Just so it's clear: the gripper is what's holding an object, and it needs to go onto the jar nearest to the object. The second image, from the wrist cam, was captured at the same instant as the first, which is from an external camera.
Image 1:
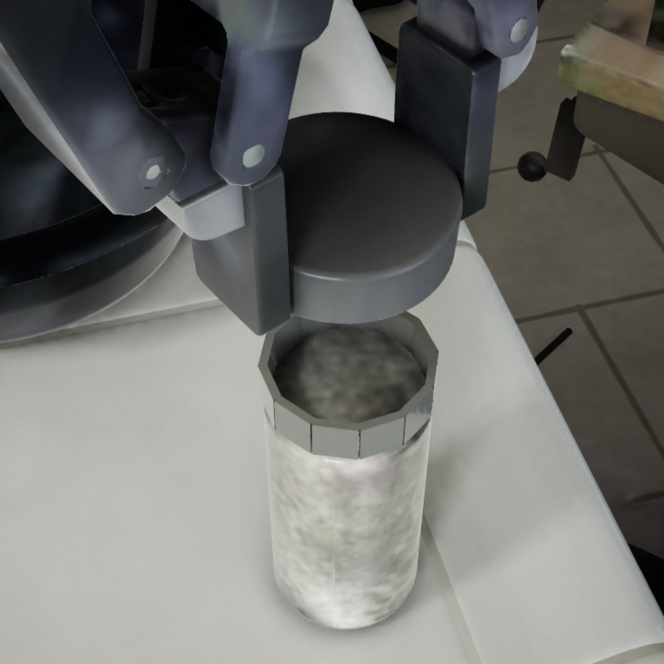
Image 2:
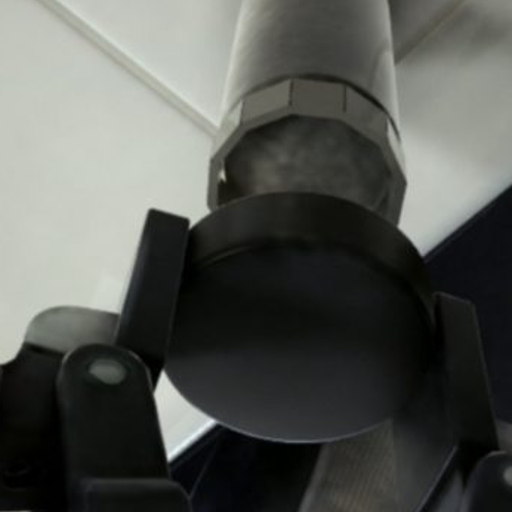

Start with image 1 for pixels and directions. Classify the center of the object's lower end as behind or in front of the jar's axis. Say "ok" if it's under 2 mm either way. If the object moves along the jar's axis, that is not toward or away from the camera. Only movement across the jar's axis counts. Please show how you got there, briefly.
Image 1: leading end at (340, 235), jar at (349, 357)
Image 2: leading end at (297, 298), jar at (305, 194)
Let g be the gap along the axis, d the offset away from image 1's camera, and s the offset to the right in image 1
s ≈ -1.9 mm
In image 1 it looks 24.1 mm out along the axis: 0.66 g + 0.75 d = 24.1
In image 2 it looks 17.5 mm out along the axis: 0.53 g - 0.47 d + 0.7 s = 17.5
Solving: g = 36.0 mm, d = 0.5 mm
Answer: ok

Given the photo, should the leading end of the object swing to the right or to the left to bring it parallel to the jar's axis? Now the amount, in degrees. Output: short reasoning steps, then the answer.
Leading end at (340, 235)
10 mm back along its center line: (343, 200)
If it were straight, that would be at (340, 197)
The difference has a component of 2.5 px to the right
At about 5.22 px/mm, that's 2.5 / 5.22 = 0.5 mm
Its rear end leans asin(0.5 / 10) = 3° that way, so its leading end points to the left
Answer: right, 3 degrees

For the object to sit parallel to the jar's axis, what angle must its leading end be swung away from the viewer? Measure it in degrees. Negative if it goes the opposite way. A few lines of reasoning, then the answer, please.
Leading end at (340, 235)
10 mm back along its center line: (343, 200)
If it were straight, that would be at (340, 197)
The difference has a component of 2.1 px toward the viewer
At about 3.49 px/mm, that's 2.1 / 3.49 = 0.6 mm
Its rear end leans asin(0.6 / 10) = 3° that way, so its leading end points away from the viewer
Answer: -3
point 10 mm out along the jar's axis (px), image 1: (349, 327)
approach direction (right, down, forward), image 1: [0.00, 0.67, 0.74]
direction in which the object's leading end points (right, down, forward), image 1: [-0.04, 0.63, 0.78]
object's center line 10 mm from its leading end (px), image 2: (294, 339)
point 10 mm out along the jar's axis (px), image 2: (304, 222)
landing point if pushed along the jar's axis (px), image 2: (303, 186)
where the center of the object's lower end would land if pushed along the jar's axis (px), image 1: (340, 355)
